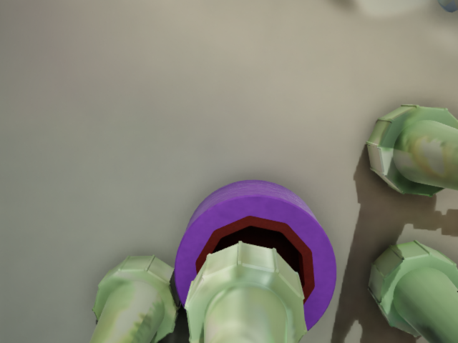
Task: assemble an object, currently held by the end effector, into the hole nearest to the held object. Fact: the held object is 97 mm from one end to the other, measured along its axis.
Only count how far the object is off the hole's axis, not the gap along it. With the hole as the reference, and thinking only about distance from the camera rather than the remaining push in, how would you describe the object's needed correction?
Further from the camera

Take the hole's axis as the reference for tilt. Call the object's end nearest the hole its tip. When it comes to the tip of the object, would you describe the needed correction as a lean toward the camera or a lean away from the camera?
Away

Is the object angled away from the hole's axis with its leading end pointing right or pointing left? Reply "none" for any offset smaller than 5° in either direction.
none

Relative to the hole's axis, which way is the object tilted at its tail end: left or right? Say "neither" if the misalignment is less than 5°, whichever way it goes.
neither
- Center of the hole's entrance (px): [255, 274]
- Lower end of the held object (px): [246, 293]
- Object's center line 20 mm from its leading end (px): [245, 329]
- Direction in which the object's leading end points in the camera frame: [0.04, -0.20, 0.98]
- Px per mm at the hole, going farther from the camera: 2.9
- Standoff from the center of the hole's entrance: 18.6 mm
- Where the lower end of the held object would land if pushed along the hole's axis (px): [245, 270]
